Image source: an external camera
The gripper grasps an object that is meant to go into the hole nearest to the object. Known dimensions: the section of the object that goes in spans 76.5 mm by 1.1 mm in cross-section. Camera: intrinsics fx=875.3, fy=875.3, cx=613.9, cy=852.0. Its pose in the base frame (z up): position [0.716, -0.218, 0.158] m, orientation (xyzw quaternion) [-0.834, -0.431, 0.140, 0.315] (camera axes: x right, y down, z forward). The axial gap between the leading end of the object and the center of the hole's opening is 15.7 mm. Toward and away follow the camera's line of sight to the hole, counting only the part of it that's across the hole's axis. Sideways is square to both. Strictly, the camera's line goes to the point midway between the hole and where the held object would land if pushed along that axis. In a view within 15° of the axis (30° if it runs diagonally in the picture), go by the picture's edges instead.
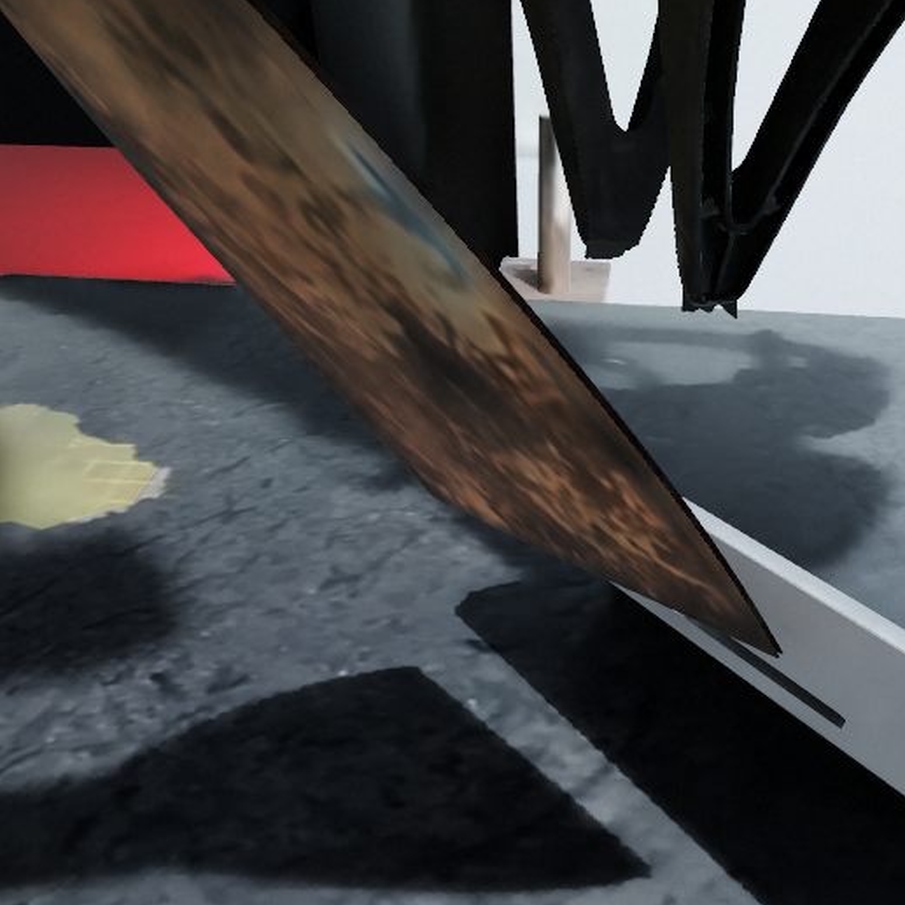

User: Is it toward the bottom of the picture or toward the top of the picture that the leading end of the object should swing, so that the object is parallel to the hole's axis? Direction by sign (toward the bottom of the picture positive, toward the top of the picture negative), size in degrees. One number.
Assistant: -22
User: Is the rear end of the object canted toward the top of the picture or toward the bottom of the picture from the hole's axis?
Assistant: up
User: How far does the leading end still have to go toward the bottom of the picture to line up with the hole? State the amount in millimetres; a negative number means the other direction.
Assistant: 0.5
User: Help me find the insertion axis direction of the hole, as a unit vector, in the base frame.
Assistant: [0.00, 0.84, -0.54]
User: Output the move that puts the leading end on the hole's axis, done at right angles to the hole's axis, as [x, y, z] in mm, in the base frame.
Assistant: [3.5, 0.2, 0.3]
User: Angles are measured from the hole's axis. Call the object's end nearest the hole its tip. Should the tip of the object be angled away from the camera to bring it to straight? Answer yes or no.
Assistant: no
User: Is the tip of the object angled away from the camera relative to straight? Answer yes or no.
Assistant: yes
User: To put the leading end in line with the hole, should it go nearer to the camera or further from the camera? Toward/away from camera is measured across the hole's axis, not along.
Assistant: nearer
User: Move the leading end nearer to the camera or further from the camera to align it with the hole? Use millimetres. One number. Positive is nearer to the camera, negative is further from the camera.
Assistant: 3.4
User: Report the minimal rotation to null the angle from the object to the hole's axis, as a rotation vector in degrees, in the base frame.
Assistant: [22, 2, 3]
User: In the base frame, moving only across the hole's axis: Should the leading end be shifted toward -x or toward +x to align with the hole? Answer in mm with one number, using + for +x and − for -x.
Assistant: 3.5
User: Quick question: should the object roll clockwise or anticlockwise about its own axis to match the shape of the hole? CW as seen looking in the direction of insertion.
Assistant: clockwise
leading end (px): (583, 566)
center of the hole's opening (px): (664, 597)
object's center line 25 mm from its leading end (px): (482, 449)
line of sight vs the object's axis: 48 deg
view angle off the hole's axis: 40 deg
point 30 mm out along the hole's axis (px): (526, 550)
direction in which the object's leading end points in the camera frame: [0.47, 0.31, 0.83]
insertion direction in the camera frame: [0.66, -0.01, 0.75]
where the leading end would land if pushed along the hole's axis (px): (649, 589)
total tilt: 22 deg
